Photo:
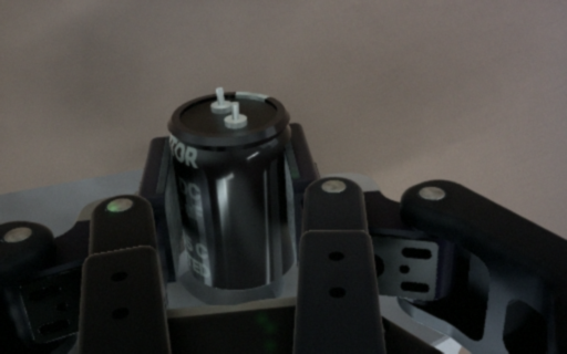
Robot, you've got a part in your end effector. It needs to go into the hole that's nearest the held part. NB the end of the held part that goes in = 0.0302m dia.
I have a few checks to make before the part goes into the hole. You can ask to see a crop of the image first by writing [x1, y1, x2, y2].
[100, 0, 450, 350]
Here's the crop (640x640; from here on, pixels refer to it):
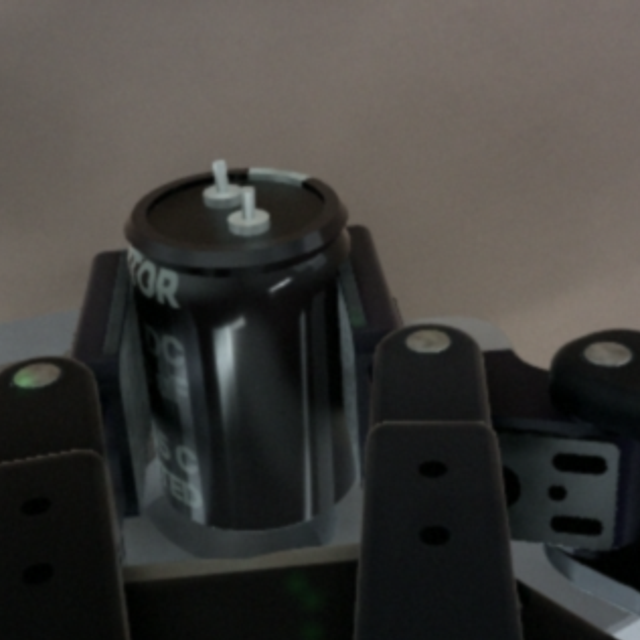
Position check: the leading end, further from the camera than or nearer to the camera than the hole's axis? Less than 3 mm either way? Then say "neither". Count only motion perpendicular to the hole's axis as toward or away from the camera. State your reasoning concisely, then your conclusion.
Leading end at (259, 472), hole at (241, 498)
Gap along the axis ≈ 5.5 mm
Pushed straight in, it lands at (253, 499)
Its miss has a component of 1.5 px further from the camera
Scale that way ≈ 4.1 px/mm
Offset = 1.5 / 4.1 = 0.4 mm
Answer: neither
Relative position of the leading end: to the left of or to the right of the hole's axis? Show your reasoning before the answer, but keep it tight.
Leading end at (259, 472), hole at (241, 498)
Gap along the axis ≈ 5.5 mm
Pushed straight in, it lands at (253, 499)
Its miss has a component of 11.5 px to the right
Scale that way ≈ 6.47 px/mm
Offset = 11.5 / 6.47 = 1.8 mm
Answer: Right
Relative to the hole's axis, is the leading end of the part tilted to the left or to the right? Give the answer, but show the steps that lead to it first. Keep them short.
Leading end at (259, 472)
30 mm back along its center line: (244, 298)
If it were straight, that would be at (300, 304)
The difference has a component of 55.7 px to the left
At about 7.16 px/mm, that's 55.7 / 7.16 = 7.8 mm
Its tail end leans asin(7.8 / 30) = 15° that way, so its leading end points to the right
Answer: Right
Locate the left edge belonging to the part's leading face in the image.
(162, 470)
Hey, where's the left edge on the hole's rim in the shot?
(142, 475)
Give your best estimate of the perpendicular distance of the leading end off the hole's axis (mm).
1.8
